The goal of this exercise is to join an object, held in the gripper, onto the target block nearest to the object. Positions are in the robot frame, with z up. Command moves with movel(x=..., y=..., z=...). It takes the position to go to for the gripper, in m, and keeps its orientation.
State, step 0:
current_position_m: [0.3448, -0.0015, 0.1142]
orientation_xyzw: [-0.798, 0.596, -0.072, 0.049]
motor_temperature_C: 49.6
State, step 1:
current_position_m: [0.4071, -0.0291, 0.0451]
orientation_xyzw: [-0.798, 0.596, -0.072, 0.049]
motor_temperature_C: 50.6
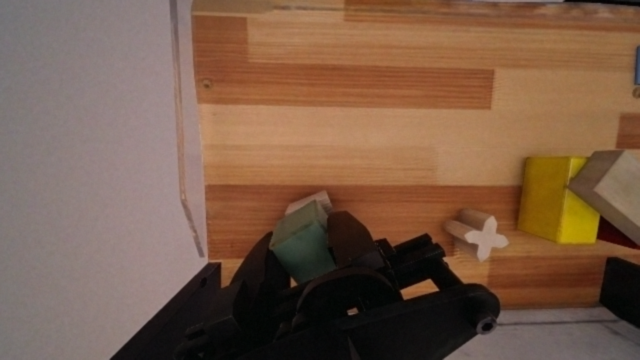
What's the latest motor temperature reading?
50.6 C
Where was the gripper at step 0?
[0.3448, -0.0015, 0.1142]
